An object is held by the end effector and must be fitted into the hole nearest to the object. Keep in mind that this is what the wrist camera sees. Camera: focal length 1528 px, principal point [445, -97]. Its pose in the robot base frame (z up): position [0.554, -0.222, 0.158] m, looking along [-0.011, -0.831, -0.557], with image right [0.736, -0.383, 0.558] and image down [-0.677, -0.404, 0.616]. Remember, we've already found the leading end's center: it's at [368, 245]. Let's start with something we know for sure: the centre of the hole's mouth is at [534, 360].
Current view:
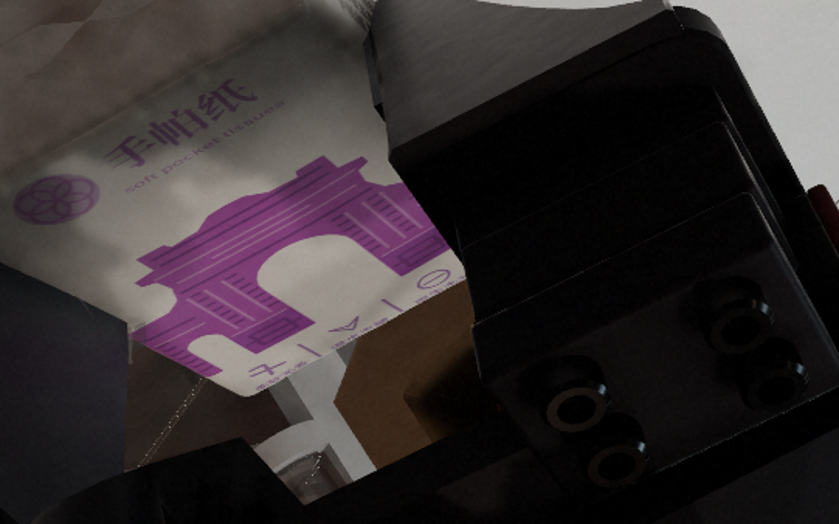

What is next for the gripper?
Tilt the object's back end 6° toward the bottom of the picture and 3° toward the viewer, pivoting on its leading end. Roll it 14° anticlockwise, as seen from its back end. Shift the object 5 mm toward the bottom of the picture and 6 mm away from the viewer. Then slide it straight in.
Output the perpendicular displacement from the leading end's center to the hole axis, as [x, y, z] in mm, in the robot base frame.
[-7.1, 0.0, -2.7]
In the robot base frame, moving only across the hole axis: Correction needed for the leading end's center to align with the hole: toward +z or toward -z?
-z
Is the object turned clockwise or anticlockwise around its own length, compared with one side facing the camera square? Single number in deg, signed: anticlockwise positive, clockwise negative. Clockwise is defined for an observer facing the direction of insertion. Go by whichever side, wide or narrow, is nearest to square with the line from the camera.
-29
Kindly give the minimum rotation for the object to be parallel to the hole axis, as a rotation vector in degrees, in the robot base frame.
[6, 0, 4]
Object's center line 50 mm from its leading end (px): [198, 113]
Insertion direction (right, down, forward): [0.38, 0.40, 0.83]
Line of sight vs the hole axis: 21°
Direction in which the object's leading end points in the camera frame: [0.39, 0.50, 0.77]
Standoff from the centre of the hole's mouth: 95 mm
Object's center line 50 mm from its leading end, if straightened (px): [196, 156]
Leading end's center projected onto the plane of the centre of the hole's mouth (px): [568, 347]
